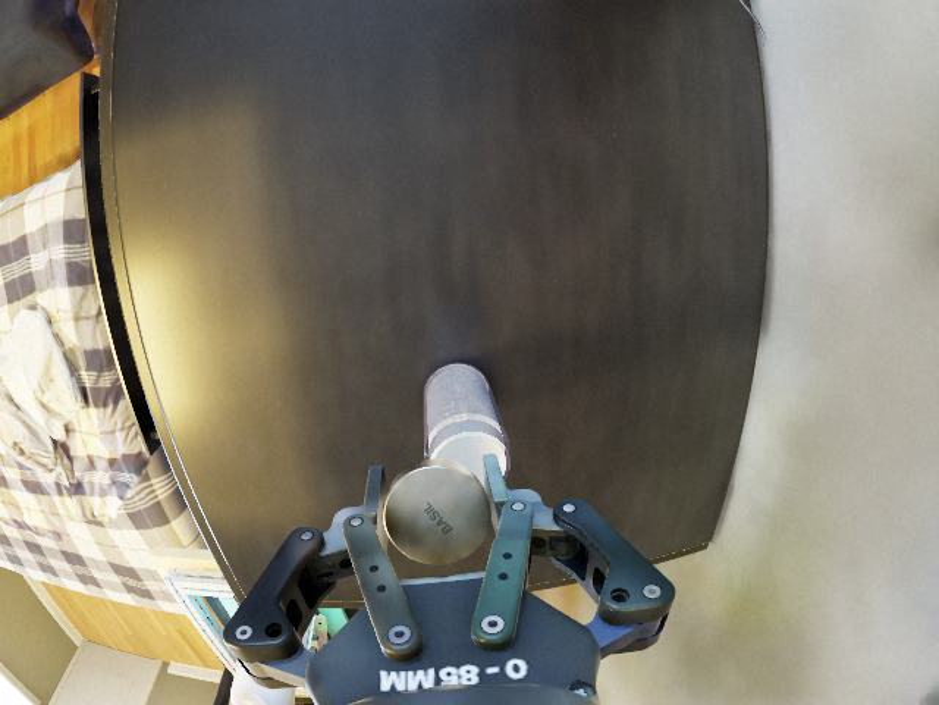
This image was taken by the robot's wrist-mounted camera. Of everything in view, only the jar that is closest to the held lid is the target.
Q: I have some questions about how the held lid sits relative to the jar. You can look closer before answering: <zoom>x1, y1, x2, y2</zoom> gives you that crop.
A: <zoom>320, 370, 580, 630</zoom>
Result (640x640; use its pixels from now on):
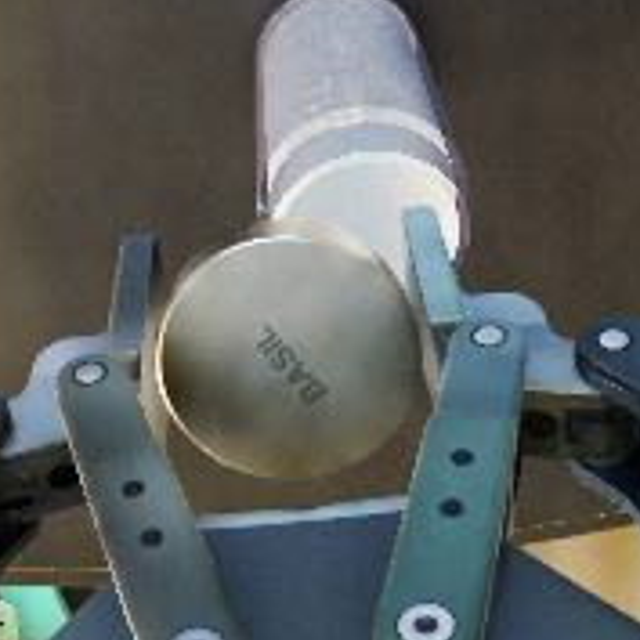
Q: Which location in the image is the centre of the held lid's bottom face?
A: [287, 337]
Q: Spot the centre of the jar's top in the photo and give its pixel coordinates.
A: [364, 205]
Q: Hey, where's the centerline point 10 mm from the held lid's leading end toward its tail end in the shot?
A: [288, 356]
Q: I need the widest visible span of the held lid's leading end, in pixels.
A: 251 px
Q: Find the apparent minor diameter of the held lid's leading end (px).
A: 231 px
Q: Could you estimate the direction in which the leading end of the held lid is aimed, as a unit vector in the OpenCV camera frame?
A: [-0.07, 0.01, 1.00]
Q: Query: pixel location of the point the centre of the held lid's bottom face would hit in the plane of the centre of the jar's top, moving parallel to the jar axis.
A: [281, 227]
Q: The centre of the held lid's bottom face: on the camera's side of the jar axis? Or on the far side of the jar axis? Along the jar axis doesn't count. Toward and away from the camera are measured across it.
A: far side
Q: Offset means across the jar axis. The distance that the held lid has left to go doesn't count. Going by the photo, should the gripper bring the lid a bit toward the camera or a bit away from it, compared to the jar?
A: A bit toward the camera, 3.1 mm.
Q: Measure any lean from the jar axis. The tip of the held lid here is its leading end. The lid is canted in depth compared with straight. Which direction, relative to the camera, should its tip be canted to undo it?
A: Toward the camera
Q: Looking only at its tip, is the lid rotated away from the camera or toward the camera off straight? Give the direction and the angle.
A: Away from the camera, 20°
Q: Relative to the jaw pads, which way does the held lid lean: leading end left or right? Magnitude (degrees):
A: 0°
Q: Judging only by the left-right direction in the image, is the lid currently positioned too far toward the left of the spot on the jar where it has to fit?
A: Yes
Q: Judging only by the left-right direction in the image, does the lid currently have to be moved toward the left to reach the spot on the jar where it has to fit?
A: No
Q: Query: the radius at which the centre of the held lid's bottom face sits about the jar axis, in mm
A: 17.6 mm
